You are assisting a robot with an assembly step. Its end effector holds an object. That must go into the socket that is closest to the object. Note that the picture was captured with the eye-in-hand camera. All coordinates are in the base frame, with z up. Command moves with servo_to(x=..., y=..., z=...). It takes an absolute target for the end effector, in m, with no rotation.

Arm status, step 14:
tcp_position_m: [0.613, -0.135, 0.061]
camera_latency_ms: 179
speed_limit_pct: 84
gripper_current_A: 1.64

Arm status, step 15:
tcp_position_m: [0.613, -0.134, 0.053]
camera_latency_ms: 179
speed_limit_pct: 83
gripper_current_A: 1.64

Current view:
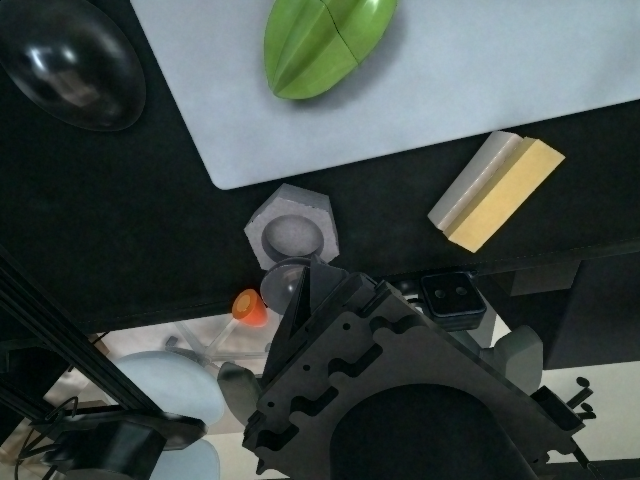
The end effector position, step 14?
[0.613, -0.135, 0.061]

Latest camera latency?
179 ms

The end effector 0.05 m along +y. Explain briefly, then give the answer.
Now at [0.613, -0.134, 0.053]
Move by [0.000, 0.050, 0.000]
x: 0.613 + 0.000 = 0.613
y: -0.134 + 0.050 = -0.084
z: 0.053 + 0.000 = 0.053
Answer: servo_to(x=0.613, y=-0.084, z=0.053)

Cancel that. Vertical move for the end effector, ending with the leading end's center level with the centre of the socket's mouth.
servo_to(x=0.613, y=-0.134, z=0.045)
